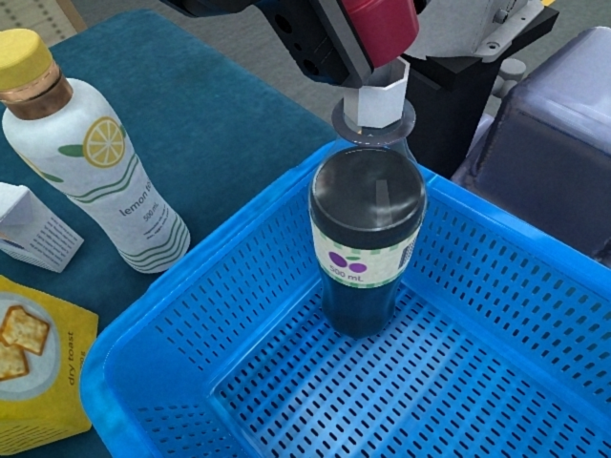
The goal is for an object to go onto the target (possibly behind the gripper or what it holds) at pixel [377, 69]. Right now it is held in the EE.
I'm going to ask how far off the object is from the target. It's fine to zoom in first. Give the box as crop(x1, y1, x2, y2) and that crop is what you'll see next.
crop(300, 0, 440, 140)
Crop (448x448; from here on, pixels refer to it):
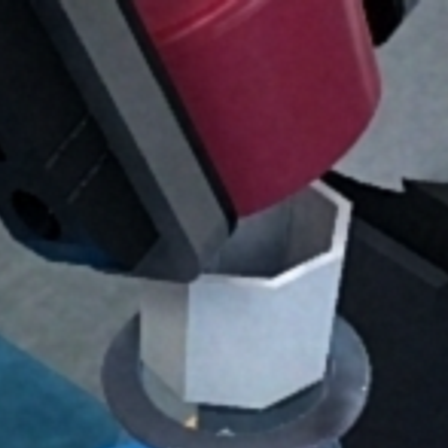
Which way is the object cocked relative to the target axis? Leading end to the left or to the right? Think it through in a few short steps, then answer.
Leading end at [248, 133]
10 mm back along its center line: [218, 51]
If it were straight, that would be at [255, 42]
The difference has a component of 36.5 px to the left
At about 9.58 px/mm, that's 36.5 / 9.58 = 3.8 mm
Its tail end leans asin(3.8 / 10) = 22° that way, so its leading end points to the right
So: right
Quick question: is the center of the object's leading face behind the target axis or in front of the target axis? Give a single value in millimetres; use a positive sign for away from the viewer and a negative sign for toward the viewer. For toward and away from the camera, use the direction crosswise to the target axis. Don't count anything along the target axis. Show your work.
Leading end at [248, 133], target at [246, 221]
Gap along the axis ≈ 6.9 mm
Pushed straight on, it lands at [243, 189]
Its miss has a component of 31.7 px away from the viewer
Scale that way ≈ 5.28 px/mm
Offset = 31.7 / 5.28 = 6.0 mm
So: 6.0
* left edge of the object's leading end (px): [127, 177]
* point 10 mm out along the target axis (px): [253, 138]
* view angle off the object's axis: 60 degrees
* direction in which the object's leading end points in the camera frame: [0.46, 0.50, 0.73]
